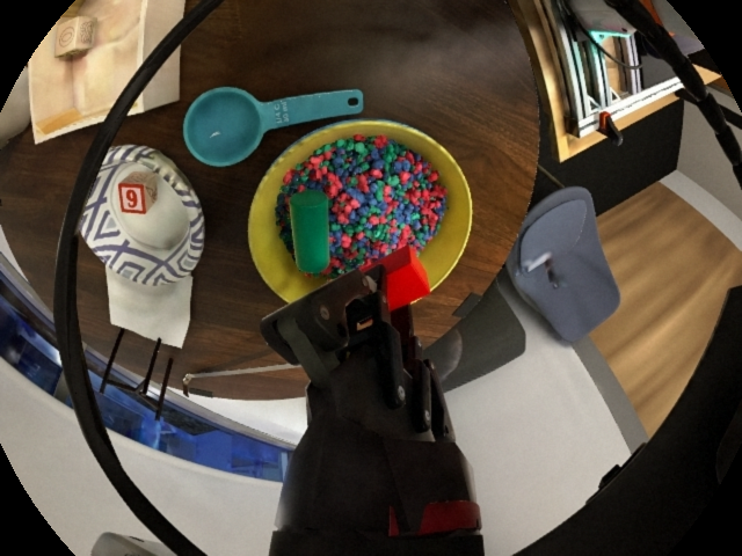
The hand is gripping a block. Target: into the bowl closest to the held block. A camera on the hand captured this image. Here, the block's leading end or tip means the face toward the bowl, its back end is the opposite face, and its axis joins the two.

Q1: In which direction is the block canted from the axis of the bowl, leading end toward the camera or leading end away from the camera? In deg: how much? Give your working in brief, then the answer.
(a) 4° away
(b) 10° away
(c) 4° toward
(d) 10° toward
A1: If it were straight, the block would be seen about 43° from end-on
It's seen about 33° from end-on
Its back end leans 43 - 33 = 10° toward the camera, so its leading end points away from the camera
=> b
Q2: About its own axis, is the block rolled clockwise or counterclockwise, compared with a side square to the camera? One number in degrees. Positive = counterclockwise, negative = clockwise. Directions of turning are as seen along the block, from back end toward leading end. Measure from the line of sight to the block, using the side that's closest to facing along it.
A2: 33
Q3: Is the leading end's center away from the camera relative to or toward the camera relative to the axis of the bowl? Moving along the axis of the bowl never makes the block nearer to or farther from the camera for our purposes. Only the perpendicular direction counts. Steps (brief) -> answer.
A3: Leading end at (384, 275), bowl at (366, 238)
Gap along the axis ≈ 13.6 mm
Pushed straight in, it lands at (380, 264)
Its miss has a component of 28.9 px away from the camera
Scale that way ≈ 1.01 px/mm
Offset = 28.9 / 1.01 = 28.6 mm
=> away
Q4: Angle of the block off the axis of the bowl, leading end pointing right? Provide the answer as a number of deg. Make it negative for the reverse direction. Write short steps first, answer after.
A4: Leading end at (384, 275)
10 mm back along its center line: (384, 282)
If it were straight, that would be at (387, 283)
The difference has a component of 2.5 px left
At about 1.33 px/mm, that's 2.5 / 1.33 = 1.9 mm
Its back end leans asin(1.9 / 10) = 11° that way, so its leading end points right
=> 11
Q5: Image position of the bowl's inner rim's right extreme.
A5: (469, 206)
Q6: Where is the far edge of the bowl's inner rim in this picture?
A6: (390, 308)
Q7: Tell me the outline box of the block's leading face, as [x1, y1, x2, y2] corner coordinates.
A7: [342, 243, 427, 303]
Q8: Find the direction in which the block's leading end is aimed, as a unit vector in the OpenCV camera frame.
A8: [0.05, -0.56, 0.83]
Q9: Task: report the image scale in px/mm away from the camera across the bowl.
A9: 1.1
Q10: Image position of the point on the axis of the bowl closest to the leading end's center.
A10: (369, 249)
